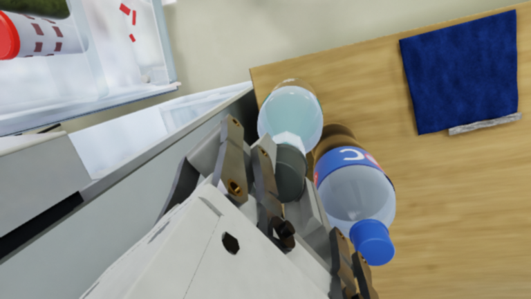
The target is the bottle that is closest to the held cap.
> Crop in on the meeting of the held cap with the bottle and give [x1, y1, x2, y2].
[230, 100, 330, 200]
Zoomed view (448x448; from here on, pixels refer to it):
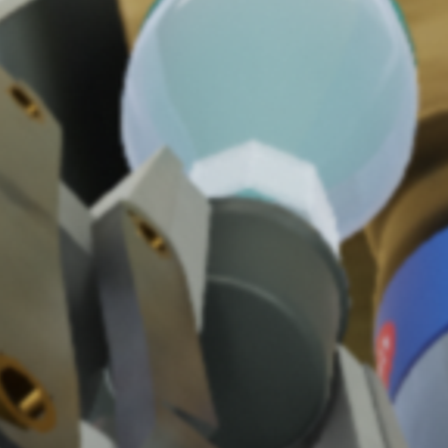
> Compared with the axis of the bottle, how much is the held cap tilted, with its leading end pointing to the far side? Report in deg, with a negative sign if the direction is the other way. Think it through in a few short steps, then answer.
If it were straight, the held cap would be seen about 26° from end-on
It's seen about 29° from end-on
Its tail end leans 29 - 26 = 3° to the far side, so its leading end points to the near side
=> -3
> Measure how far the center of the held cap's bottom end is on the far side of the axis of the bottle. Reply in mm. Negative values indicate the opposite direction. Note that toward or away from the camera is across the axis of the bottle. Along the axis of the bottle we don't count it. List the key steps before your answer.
Leading end at (238, 297), bottle at (248, 265)
Gap along the axis ≈ 3.0 mm
Pushed straight on, it lands at (239, 290)
Its miss has a component of 25.7 px to the far side
Scale that way ≈ 5.21 px/mm
Offset = 25.7 / 5.21 = 4.9 mm
=> +4.9
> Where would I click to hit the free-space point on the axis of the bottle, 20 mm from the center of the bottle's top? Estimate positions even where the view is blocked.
(241, 316)
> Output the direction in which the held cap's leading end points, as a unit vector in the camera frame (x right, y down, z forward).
[0.22, -0.40, 0.89]
